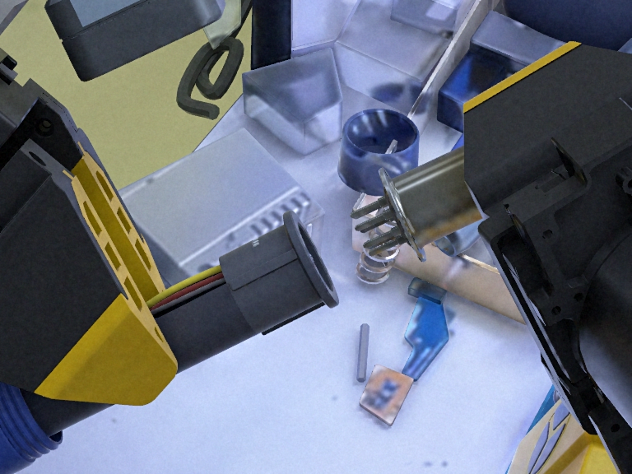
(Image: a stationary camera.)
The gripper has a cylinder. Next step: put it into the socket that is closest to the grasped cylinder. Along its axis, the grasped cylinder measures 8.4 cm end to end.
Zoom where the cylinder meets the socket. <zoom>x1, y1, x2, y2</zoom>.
<zoom>250, 110, 520, 380</zoom>
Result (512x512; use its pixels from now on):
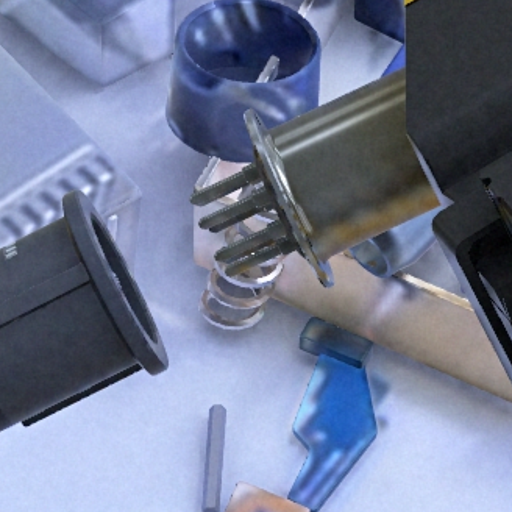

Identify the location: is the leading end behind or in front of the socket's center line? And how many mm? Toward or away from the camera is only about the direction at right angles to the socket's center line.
Unclear from this view: somewhere between 8.0 mm in front and 3.0 mm behind. A closer look or another angle would help.

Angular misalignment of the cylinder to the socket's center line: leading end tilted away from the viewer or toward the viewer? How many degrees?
away, 1°

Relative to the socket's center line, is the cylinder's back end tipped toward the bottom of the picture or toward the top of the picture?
down

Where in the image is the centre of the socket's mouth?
[123, 278]

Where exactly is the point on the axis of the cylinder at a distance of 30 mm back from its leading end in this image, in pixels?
[392, 150]

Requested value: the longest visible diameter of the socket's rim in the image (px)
143 px

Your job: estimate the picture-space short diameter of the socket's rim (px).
13 px

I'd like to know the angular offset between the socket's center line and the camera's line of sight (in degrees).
85°

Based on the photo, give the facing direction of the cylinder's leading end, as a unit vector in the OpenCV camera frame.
[-0.90, 0.42, 0.11]

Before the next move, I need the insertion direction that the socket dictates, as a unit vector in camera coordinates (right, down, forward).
[-0.89, 0.45, 0.09]

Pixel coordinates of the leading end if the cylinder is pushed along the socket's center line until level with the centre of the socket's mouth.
[123, 278]

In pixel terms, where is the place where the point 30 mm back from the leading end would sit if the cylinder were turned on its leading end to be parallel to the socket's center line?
[390, 145]
